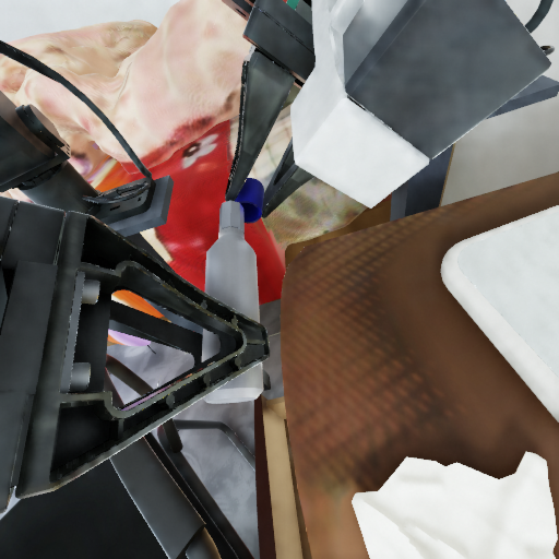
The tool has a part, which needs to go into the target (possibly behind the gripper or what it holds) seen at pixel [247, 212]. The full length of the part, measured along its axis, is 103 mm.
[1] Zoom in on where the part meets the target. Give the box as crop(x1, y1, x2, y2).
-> crop(170, 160, 300, 290)
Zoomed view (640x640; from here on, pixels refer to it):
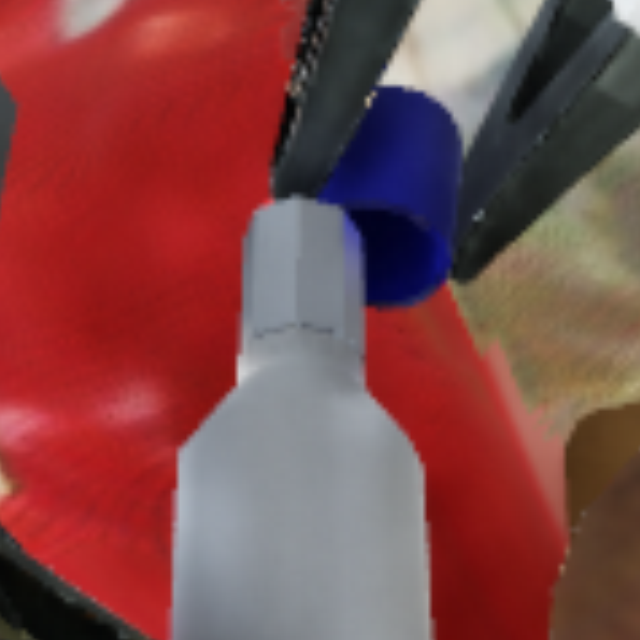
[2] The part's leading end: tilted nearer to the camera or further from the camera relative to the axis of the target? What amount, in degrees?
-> 4° nearer
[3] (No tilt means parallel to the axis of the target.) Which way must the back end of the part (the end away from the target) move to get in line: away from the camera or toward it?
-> Toward it
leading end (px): (302, 238)
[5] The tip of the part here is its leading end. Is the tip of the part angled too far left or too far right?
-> Too far left
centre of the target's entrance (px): (377, 256)
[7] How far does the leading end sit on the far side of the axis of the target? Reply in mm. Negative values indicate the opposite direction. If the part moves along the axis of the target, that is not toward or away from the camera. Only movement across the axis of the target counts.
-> -4.1
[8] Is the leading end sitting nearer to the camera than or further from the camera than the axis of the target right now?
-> nearer
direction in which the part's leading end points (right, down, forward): [-0.08, -0.88, 0.47]
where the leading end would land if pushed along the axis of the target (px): (307, 215)
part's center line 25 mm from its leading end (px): (303, 411)
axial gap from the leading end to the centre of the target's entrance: 4.1 mm
